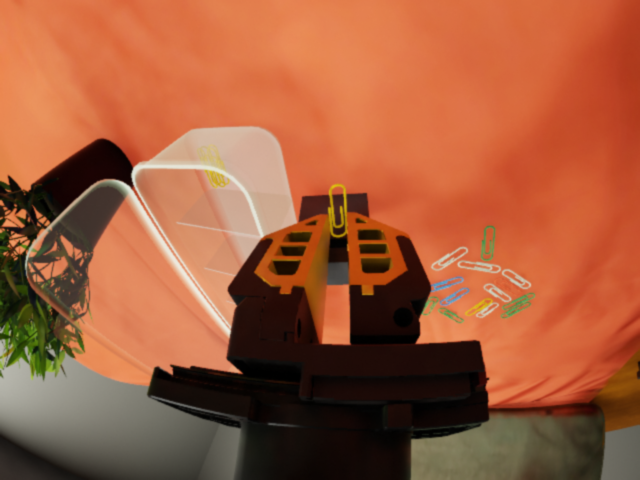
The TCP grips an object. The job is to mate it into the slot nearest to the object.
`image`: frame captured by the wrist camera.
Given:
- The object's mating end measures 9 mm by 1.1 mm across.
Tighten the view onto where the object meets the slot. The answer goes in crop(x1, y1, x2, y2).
crop(300, 180, 400, 280)
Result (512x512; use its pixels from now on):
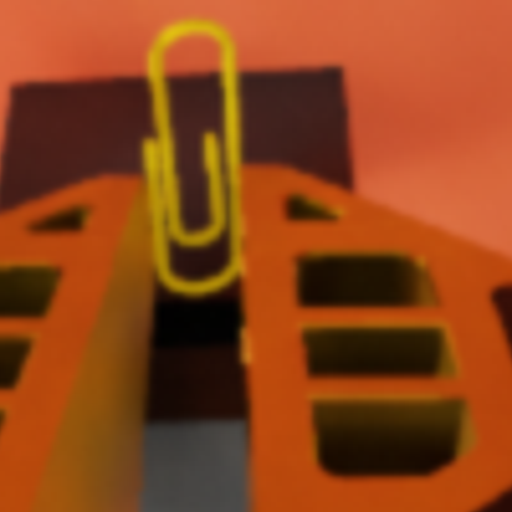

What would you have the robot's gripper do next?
Turn the object 12.1° clockwise, as seen from its tail end. Then guide it straight in.

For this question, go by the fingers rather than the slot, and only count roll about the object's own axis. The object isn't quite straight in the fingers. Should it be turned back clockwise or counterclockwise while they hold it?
It should be turned back clockwise, 13.5 degrees.

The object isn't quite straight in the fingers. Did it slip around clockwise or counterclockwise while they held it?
It slipped around counterclockwise, 13.5 degrees.

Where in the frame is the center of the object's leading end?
(203, 291)

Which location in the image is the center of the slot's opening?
(205, 322)

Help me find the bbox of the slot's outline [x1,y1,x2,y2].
[135, 297, 274, 348]

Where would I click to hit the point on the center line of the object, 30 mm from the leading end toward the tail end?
(183, 66)

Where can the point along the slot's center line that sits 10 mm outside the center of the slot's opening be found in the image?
(198, 256)

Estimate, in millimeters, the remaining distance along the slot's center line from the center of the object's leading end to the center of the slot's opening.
4 mm

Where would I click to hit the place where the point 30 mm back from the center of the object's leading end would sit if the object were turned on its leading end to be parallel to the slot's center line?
(179, 62)

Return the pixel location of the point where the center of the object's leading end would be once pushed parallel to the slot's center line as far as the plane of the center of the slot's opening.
(205, 317)

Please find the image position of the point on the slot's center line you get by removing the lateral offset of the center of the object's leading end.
(202, 296)

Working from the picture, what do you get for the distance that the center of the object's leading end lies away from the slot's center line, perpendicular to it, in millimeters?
1 mm
